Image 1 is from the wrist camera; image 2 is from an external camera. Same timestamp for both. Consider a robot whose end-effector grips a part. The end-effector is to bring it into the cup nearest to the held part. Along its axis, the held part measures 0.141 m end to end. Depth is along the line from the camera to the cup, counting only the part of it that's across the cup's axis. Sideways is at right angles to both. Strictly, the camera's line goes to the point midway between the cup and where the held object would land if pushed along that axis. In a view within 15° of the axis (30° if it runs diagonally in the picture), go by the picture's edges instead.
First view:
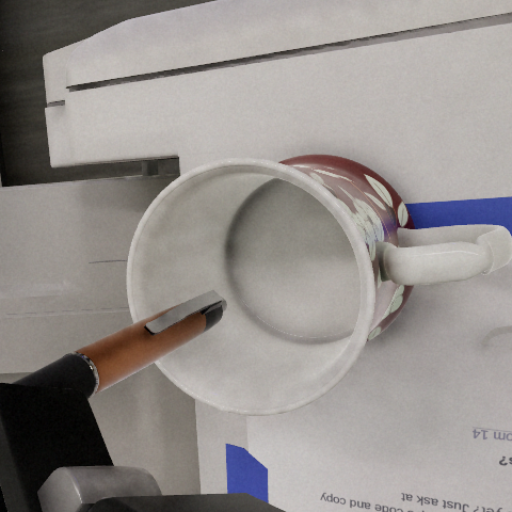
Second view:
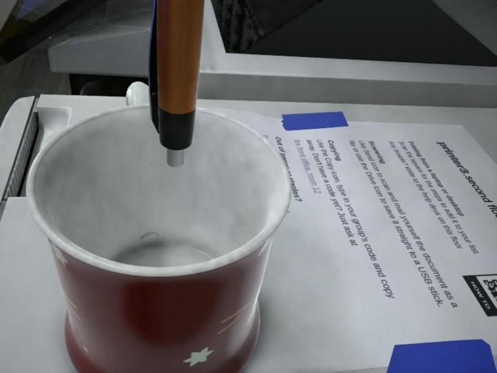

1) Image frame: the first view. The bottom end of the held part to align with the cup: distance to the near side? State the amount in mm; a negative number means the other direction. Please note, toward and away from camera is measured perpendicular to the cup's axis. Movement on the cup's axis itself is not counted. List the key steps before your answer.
The first view: leading end at (219, 304), cup at (238, 290)
The second view: leading end at (175, 162), cup at (164, 171)
Let g be the gap along the axis, d the offset away from the first view's camera, and s the offset downward in the first view
s ≈ 1.2 mm
In the first view it looks 8.0 mm out along the axis: 0.42 g + 0.91 d - 0.01 s = 8.0
In the second view it looks 3.1 mm out along the axis: 0.77 g - 0.56 d + 0.32 s = 3.1
Solving: g = 7.4 mm, d = 5.4 mm
Answer: 5.4
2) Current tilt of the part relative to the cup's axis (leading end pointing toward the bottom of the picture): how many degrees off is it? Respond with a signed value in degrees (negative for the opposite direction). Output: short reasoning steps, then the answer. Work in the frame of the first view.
Leading end at (219, 304)
50 mm back along its center line: (148, 340)
If it were straight, that would be at (150, 341)
The difference has a component of 1.3 px toward the top of the picture
At about 3.47 px/mm, that's 1.3 / 3.47 = 0.4 mm
Its tail end leans asin(0.4 / 50) = 0° that way
Answer: 0
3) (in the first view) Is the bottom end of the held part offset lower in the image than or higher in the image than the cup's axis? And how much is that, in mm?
Lower, 1.2 mm
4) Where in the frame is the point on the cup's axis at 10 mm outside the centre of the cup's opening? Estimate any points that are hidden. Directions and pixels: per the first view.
(227, 296)
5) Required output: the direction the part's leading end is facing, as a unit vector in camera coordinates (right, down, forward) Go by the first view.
[0.52, -0.23, 0.82]
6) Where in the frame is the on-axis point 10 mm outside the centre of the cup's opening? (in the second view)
(164, 149)
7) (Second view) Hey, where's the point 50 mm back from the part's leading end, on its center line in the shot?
(180, 21)
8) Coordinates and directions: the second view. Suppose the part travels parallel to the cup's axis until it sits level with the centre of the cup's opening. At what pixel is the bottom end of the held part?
(174, 178)
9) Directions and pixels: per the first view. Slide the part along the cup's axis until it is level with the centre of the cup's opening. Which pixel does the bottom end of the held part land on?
(228, 299)
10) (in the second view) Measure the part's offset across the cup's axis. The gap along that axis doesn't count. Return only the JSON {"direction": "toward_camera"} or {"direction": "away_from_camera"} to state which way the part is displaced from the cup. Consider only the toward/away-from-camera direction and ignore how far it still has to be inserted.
{"direction": "toward_camera"}
